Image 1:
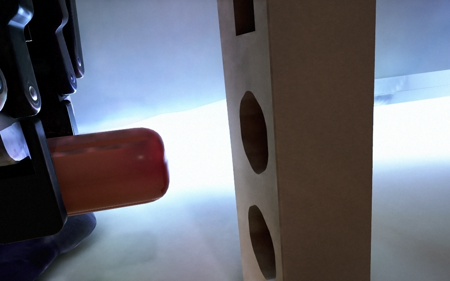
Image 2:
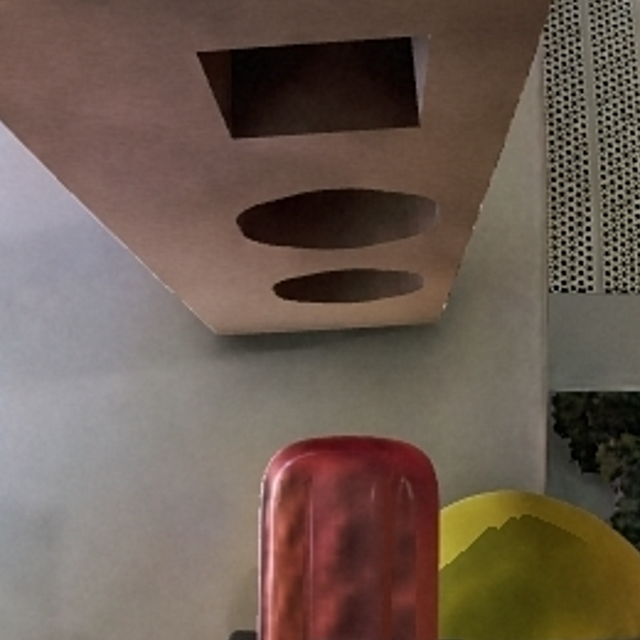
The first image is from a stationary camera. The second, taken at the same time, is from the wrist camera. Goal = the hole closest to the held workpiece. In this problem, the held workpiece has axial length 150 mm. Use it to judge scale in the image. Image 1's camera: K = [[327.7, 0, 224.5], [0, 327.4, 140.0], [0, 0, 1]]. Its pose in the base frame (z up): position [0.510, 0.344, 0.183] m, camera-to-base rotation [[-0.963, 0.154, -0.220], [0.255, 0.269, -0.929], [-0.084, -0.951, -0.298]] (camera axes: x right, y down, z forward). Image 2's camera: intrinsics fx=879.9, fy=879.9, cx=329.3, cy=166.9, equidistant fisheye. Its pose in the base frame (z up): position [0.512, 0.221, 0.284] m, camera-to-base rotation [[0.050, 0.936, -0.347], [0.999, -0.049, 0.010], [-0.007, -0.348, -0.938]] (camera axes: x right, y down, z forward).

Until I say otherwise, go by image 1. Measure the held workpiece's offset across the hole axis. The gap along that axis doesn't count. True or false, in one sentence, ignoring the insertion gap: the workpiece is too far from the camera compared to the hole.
True, it is too far from the camera.
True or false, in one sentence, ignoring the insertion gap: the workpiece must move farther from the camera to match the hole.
False, it must not move farther from the camera.
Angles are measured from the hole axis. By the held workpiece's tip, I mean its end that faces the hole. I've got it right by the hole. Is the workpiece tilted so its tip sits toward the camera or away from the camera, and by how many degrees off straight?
Tip toward the camera, 3°
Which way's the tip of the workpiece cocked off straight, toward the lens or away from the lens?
Toward
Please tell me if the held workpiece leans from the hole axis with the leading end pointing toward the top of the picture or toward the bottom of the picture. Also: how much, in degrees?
down, 1°
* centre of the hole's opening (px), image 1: (252, 133)
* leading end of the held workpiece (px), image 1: (168, 161)
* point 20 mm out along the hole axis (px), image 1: (203, 140)
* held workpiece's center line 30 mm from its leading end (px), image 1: (87, 173)
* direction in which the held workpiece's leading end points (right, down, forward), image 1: [0.98, -0.14, 0.16]
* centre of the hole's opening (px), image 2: (339, 222)
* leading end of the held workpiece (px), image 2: (351, 436)
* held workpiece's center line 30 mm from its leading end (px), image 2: (349, 618)
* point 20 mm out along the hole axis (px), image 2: (345, 343)
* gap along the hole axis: 34.4 mm
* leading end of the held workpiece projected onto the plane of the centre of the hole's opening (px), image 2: (339, 232)
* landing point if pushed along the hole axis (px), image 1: (253, 147)
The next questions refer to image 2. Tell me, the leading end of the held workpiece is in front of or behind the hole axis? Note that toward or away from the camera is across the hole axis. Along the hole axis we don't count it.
behind
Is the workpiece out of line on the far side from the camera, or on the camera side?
On the far side from the camera, 6.1 mm.
